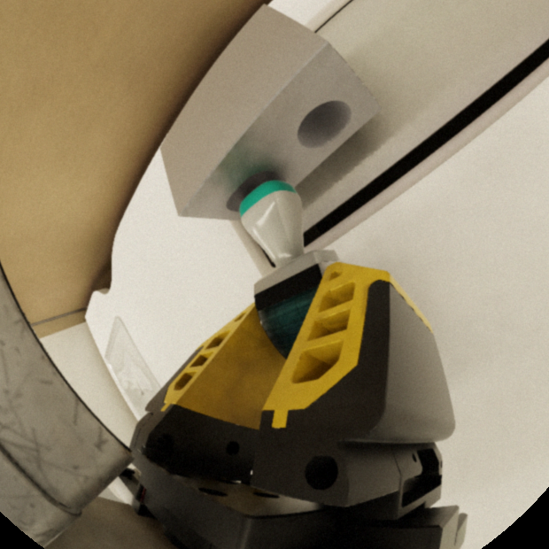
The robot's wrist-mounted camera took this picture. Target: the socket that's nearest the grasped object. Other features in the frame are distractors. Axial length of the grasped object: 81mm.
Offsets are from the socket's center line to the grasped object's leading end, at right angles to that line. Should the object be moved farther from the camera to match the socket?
Yes

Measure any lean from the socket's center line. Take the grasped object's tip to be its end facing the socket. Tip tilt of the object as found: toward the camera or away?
As found, the tip is tilted 2° toward the camera.

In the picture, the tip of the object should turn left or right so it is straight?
left
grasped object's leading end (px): [263, 192]
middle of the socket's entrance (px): [256, 193]
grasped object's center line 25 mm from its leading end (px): [282, 239]
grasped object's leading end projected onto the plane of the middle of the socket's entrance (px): [261, 188]
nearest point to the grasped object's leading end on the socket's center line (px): [258, 197]
